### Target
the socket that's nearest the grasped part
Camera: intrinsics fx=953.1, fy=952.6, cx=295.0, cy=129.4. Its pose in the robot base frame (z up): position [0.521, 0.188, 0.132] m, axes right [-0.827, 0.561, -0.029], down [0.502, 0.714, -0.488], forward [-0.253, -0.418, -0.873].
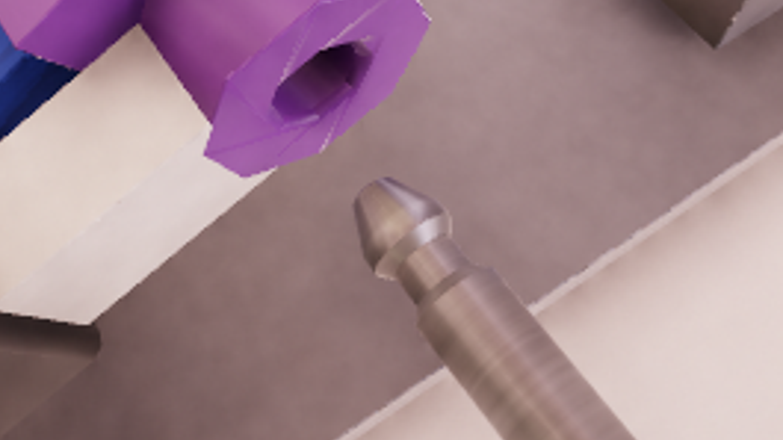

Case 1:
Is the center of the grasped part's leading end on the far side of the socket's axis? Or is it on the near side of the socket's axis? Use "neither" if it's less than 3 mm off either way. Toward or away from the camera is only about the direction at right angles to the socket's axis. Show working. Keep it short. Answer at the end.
Leading end at [369, 191], socket at [318, 86]
Gap along the axis ≈ 8.2 mm
Pushed straight in, it lands at [315, 123]
Its miss has a component of 27.2 px to the far side
Scale that way ≈ 4.66 px/mm
Offset = 27.2 / 4.66 = 5.8 mm
Final answer: Far side
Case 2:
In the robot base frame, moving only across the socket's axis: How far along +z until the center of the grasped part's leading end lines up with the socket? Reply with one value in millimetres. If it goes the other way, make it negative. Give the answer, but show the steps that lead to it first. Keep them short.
Move right ≈ 2.2 mm, along [-0.95, 0.01, 0.31]
Move to the far side ≈ -5.8 mm, along [-0.31, -0.02, -0.95]
z: 2.2 × 0.31 + -5.8 × -0.95 = 6.2 mm
Final answer: 6.2
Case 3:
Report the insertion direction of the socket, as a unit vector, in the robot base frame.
[0.00, -1.00, 0.02]
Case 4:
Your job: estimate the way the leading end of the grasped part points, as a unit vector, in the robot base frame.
[-0.01, -1.00, -0.01]
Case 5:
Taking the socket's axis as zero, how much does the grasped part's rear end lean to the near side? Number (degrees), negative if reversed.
2
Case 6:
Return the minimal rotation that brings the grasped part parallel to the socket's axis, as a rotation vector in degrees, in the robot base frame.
[-2, 0, 0]
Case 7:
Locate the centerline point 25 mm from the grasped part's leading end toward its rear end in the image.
[565, 435]
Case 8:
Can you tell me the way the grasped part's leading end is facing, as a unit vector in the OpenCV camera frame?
[-0.56, -0.71, 0.43]
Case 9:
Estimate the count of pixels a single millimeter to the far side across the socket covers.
5.0
